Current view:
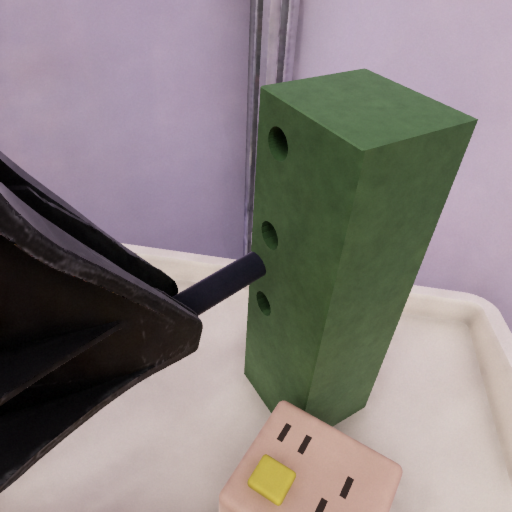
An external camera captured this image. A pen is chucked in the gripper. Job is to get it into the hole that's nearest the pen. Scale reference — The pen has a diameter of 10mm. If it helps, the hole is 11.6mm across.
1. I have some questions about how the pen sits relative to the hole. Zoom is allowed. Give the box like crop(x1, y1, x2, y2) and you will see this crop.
crop(160, 180, 370, 390)
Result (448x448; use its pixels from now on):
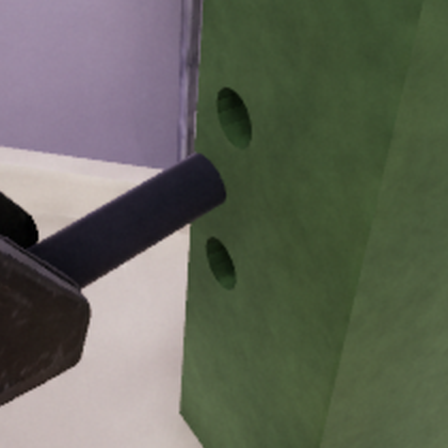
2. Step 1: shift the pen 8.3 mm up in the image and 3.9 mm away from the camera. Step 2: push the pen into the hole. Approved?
Not yet. Tilt the pen's tail end 9.5 degrees up in the image, pivoting on its leading end. Then make that move, and push it straight in.
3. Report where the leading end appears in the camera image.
(207, 178)
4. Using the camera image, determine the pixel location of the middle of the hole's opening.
(233, 118)
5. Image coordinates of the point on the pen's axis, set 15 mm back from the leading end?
(135, 221)
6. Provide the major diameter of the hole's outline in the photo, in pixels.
64
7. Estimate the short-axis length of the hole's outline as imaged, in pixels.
30
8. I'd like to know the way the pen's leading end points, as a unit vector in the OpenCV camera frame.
[0.79, -0.46, 0.41]
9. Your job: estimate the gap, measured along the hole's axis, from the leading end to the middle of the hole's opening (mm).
10.5
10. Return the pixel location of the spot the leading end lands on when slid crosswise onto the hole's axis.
(182, 136)
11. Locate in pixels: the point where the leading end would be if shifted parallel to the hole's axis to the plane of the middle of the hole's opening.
(259, 159)
